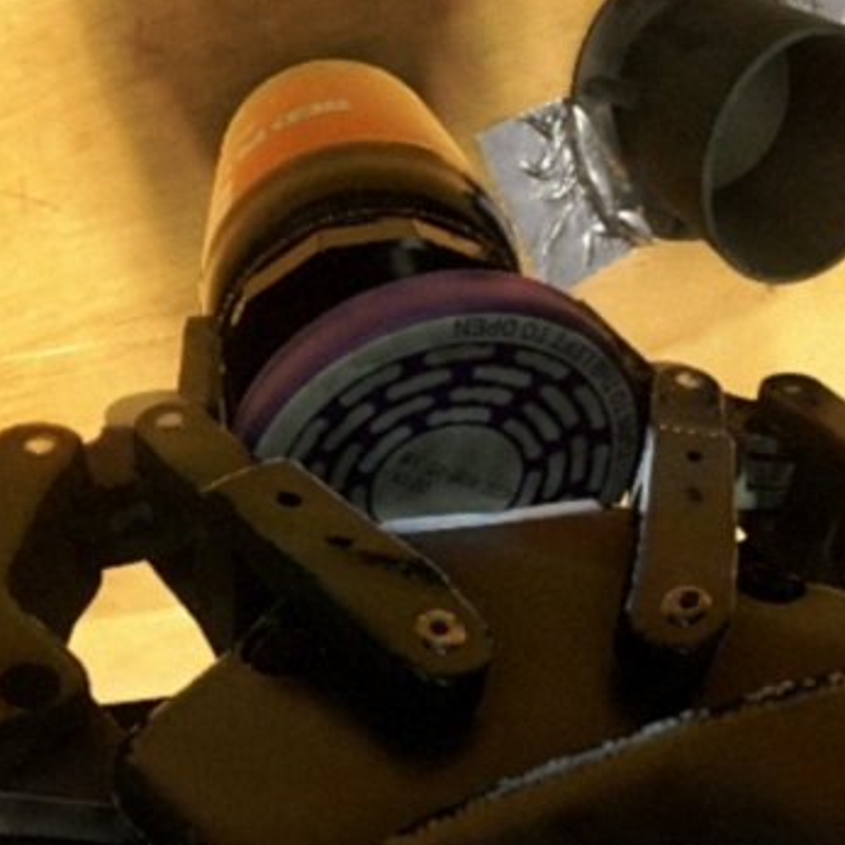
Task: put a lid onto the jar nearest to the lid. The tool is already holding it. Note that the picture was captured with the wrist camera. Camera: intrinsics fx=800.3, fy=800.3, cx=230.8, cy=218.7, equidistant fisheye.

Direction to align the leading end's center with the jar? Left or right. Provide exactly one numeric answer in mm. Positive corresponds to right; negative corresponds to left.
-6.0
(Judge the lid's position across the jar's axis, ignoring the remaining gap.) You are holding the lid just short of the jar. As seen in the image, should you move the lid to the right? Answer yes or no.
No
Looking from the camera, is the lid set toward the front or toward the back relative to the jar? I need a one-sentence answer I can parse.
It is set toward the back.
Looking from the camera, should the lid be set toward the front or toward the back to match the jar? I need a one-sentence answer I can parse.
It should be set toward the front.
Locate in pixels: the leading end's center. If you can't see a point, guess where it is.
(436, 456)
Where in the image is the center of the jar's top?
(384, 390)
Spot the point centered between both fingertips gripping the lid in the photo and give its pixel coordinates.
(381, 336)
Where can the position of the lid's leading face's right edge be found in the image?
(627, 393)
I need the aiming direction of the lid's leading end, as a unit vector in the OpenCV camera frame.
[-0.01, -0.37, 0.93]
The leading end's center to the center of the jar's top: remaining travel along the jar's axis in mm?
18.6 mm
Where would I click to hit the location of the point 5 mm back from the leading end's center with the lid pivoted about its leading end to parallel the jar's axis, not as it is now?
(442, 477)
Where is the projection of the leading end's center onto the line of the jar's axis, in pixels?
(397, 455)
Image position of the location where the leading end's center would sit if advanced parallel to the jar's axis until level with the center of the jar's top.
(419, 391)
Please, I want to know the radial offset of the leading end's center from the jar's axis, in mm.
6.4 mm
